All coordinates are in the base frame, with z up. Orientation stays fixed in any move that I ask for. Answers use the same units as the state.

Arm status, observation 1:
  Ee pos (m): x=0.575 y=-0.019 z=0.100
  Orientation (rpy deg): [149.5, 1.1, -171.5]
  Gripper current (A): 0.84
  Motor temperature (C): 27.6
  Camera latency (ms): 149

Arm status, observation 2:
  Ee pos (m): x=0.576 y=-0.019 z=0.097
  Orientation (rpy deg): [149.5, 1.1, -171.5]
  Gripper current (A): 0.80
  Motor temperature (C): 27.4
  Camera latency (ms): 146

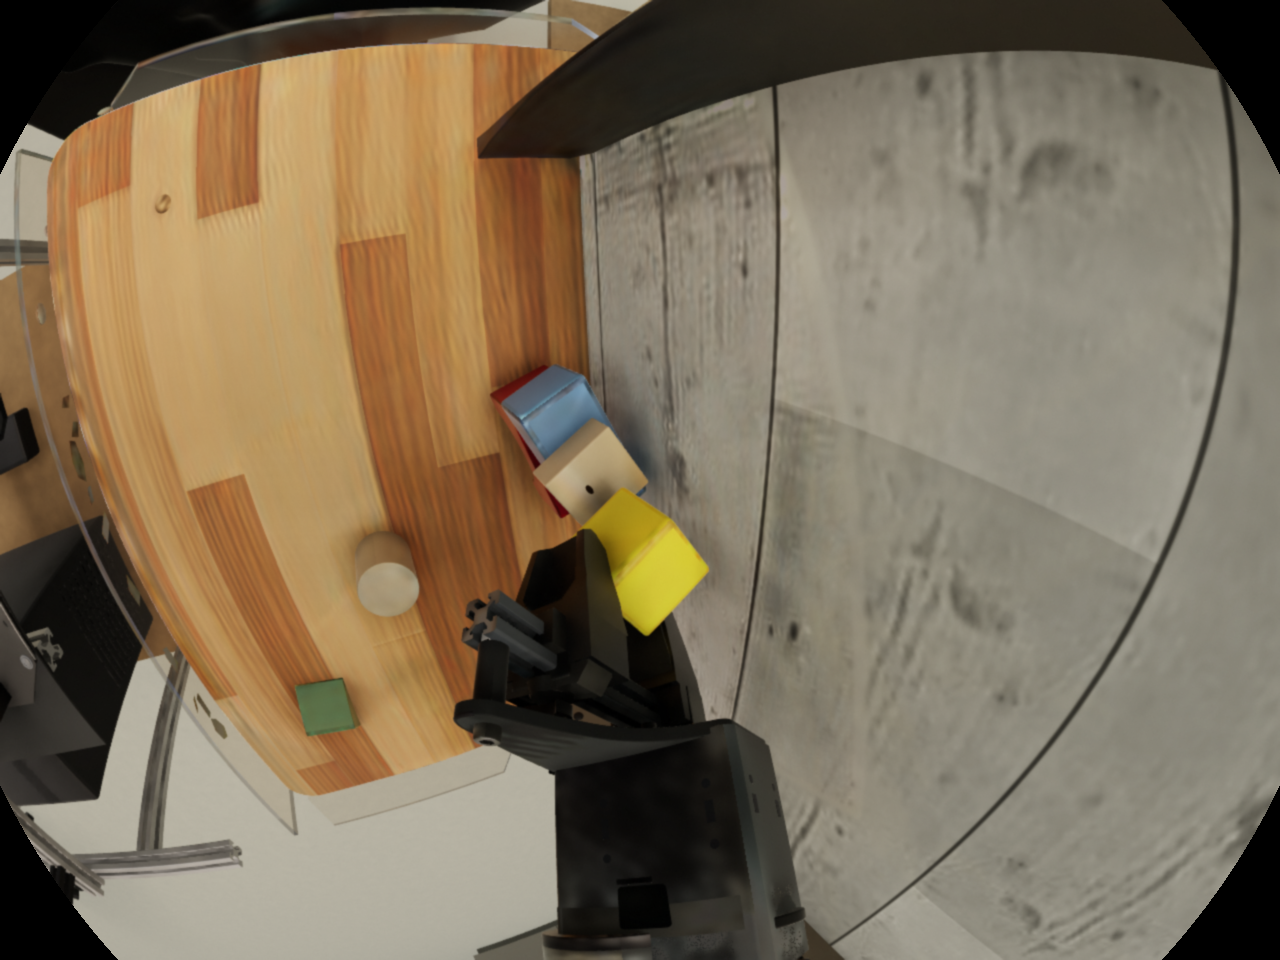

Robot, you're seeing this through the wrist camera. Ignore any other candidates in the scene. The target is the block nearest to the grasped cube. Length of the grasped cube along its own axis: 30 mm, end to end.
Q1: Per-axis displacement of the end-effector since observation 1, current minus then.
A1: x=0.001 y=0.000 z=-0.003
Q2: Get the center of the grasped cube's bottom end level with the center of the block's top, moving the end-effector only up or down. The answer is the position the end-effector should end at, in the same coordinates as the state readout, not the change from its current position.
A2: x=0.576 y=-0.019 z=0.083
